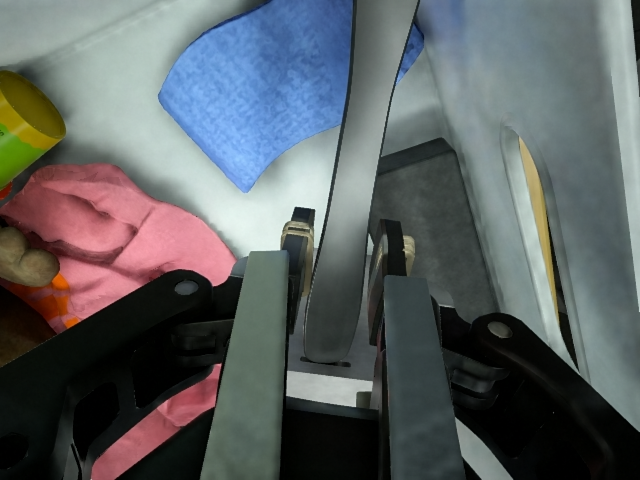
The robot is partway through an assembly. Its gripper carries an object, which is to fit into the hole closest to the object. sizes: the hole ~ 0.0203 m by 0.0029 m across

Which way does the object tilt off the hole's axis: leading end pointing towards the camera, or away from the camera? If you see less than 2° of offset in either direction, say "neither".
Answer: neither

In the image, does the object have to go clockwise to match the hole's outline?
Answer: Yes.

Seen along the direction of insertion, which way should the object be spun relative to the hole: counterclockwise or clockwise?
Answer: It should be spun clockwise.

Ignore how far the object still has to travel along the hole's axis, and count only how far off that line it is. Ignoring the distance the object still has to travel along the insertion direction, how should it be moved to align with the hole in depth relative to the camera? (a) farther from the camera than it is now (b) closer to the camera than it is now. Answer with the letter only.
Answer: a

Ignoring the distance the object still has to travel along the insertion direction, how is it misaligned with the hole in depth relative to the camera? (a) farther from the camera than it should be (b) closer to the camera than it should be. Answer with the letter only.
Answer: b
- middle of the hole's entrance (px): (325, 361)
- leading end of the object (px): (324, 361)
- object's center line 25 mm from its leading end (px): (333, 310)
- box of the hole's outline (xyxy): [300, 356, 350, 367]
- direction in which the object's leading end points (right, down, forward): [-0.12, 0.88, 0.46]
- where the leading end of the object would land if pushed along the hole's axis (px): (323, 364)
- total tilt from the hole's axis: 1°
